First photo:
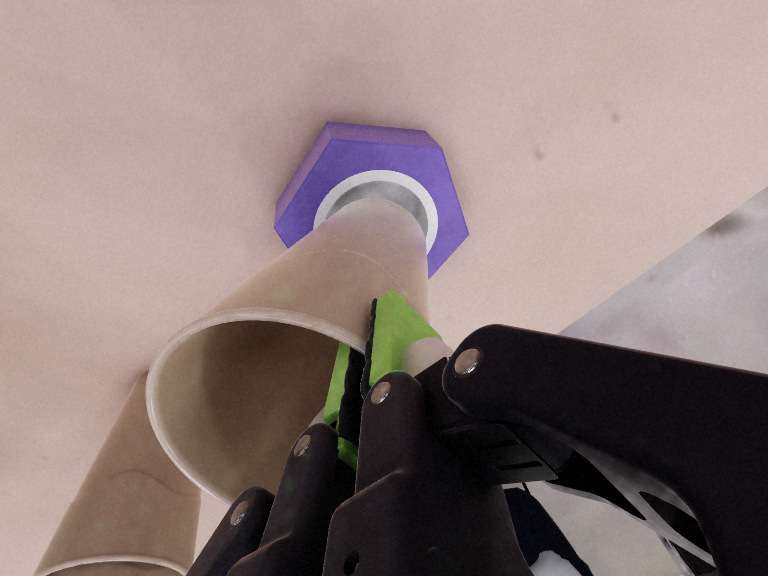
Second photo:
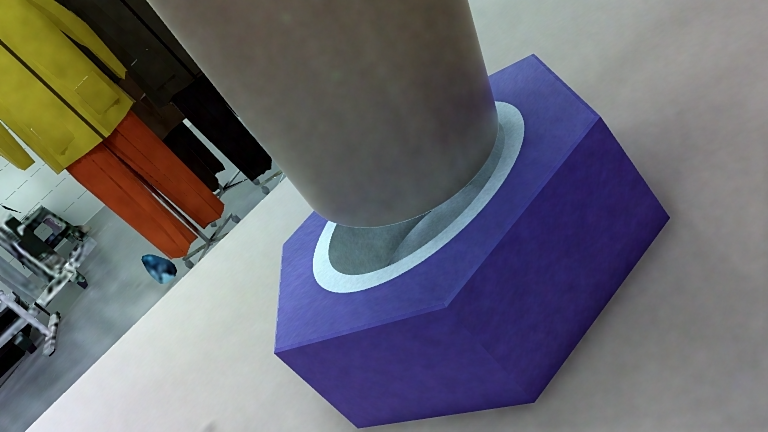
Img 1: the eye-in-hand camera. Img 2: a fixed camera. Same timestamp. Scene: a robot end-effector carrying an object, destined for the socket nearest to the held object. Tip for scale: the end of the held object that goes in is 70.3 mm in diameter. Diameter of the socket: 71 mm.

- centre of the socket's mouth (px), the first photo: [377, 231]
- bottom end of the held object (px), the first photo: [375, 247]
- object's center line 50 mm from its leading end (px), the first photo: [360, 281]
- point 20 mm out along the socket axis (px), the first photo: [382, 246]
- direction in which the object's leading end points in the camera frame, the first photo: [0.15, -0.45, 0.88]
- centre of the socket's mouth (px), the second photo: [412, 191]
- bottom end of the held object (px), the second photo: [399, 151]
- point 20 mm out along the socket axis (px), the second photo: [373, 147]
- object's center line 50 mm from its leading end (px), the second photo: [334, 22]
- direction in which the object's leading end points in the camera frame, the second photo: [0.37, 0.66, 0.66]
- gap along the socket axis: 12.3 mm
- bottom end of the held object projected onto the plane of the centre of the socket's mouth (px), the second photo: [421, 178]
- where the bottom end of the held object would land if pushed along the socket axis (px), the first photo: [372, 238]
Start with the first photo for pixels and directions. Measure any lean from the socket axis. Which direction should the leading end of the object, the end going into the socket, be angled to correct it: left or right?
left
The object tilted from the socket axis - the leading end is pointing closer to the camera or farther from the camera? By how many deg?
farther, 14 degrees
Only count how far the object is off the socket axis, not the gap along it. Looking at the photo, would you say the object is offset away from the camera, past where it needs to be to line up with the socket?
Yes
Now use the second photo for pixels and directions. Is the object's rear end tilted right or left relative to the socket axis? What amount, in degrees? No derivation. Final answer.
right, 11 degrees
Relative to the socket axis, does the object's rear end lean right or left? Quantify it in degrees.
right, 11 degrees
